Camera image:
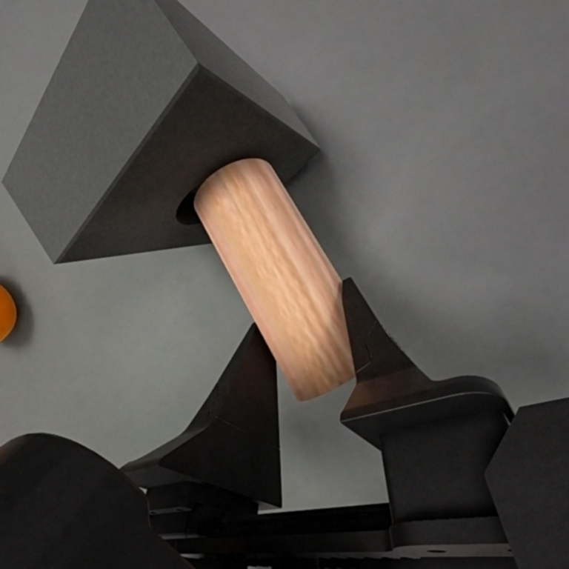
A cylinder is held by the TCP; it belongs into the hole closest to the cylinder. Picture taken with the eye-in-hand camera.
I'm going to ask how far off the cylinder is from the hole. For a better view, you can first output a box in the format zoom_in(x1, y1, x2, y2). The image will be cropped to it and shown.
zoom_in(90, 70, 440, 420)
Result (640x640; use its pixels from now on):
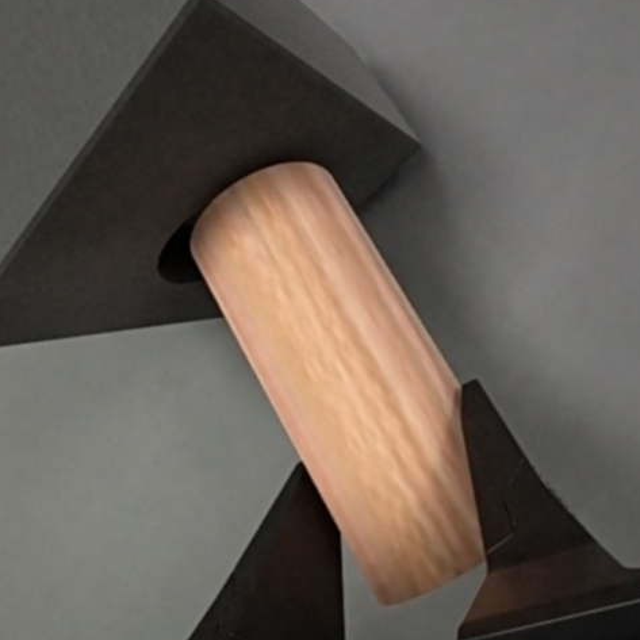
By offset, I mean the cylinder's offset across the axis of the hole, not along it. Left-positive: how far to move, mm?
10.6 mm
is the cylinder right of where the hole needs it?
yes
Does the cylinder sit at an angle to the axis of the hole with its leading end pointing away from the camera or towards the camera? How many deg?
away, 7 degrees
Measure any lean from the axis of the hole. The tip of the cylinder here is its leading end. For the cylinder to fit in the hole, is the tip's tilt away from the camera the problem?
Yes
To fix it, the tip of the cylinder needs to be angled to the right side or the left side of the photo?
It needs to be angled to the left side.
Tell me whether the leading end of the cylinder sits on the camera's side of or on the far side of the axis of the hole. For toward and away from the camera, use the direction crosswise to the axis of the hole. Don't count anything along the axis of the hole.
camera's side
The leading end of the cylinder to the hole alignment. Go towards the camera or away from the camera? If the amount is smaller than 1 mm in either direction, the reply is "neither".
away
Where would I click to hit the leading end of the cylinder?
(264, 220)
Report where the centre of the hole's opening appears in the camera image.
(228, 235)
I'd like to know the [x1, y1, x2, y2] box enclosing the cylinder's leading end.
[189, 161, 334, 269]
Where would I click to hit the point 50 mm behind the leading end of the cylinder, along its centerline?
(353, 375)
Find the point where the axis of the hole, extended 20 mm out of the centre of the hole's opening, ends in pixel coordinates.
(268, 293)
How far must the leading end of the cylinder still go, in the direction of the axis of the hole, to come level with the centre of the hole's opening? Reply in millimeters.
4.2 mm
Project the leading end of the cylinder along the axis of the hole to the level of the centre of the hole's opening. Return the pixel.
(256, 208)
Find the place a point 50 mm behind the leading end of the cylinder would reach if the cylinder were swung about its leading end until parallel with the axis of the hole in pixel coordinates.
(367, 370)
